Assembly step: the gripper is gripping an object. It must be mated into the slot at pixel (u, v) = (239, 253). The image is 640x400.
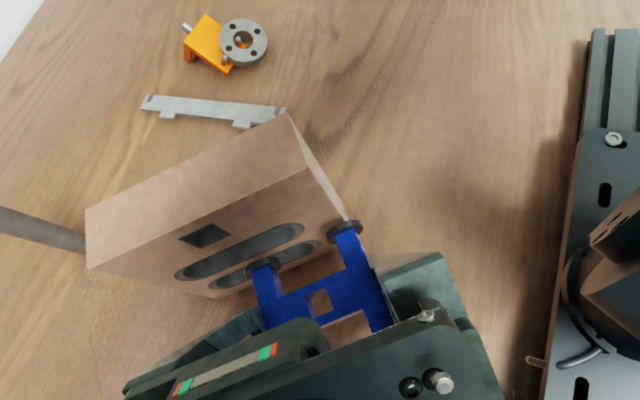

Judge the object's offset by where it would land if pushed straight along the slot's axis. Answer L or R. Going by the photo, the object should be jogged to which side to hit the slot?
L
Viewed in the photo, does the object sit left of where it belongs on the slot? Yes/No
No
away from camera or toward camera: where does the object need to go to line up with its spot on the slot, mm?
away from camera, 19.9 mm
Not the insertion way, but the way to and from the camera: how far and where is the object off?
19.9 mm too close to the camera
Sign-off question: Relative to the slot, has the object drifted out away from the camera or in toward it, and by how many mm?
In toward the camera, 19.9 mm
